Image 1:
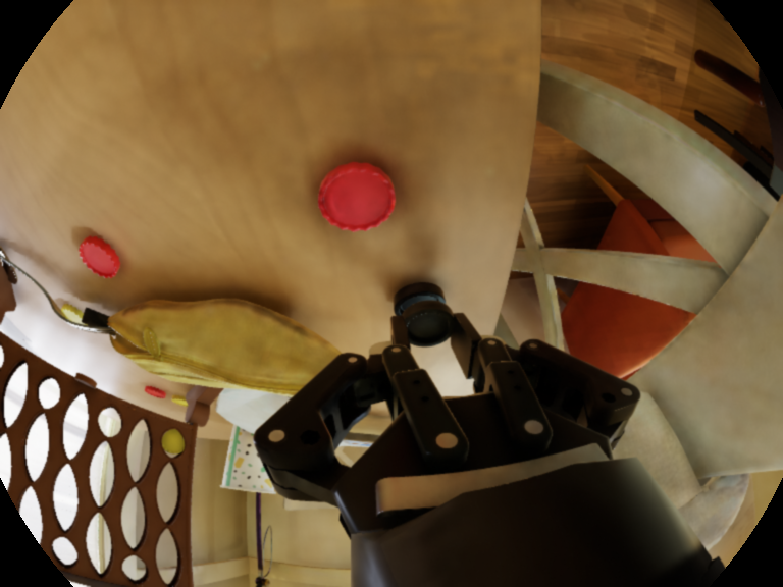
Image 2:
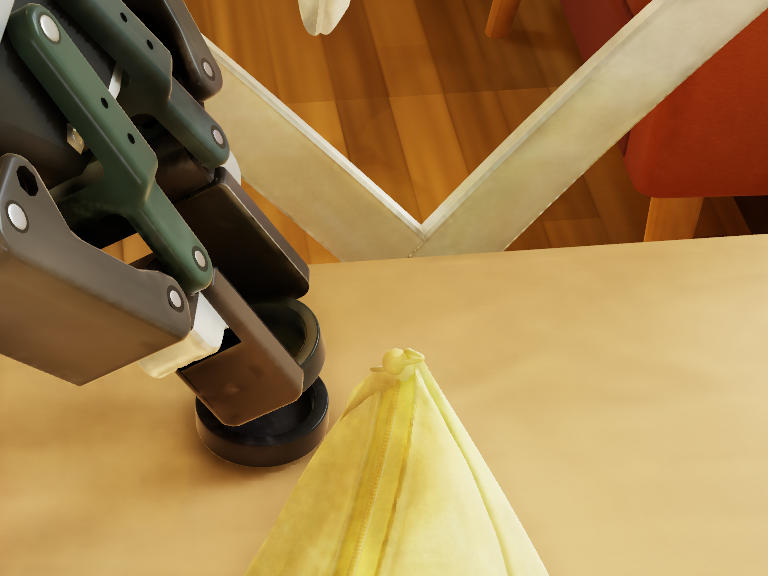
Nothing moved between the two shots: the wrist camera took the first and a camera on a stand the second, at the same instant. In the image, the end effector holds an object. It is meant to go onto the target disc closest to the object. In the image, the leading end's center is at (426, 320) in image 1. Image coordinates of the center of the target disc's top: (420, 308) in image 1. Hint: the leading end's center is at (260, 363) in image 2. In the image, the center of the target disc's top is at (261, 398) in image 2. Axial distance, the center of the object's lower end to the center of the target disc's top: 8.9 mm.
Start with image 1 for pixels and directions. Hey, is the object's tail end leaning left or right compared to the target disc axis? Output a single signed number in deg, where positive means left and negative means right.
+0.7
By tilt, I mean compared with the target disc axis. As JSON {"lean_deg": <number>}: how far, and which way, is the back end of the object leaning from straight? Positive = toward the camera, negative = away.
{"lean_deg": 12.9}
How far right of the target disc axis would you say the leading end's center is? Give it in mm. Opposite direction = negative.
+2.6
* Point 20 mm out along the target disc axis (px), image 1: (425, 337)
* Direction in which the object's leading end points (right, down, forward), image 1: [-0.03, -0.63, 0.77]
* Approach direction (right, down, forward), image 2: [-0.03, 0.76, 0.65]
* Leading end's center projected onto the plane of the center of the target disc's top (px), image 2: (261, 390)
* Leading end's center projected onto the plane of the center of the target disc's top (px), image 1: (424, 307)
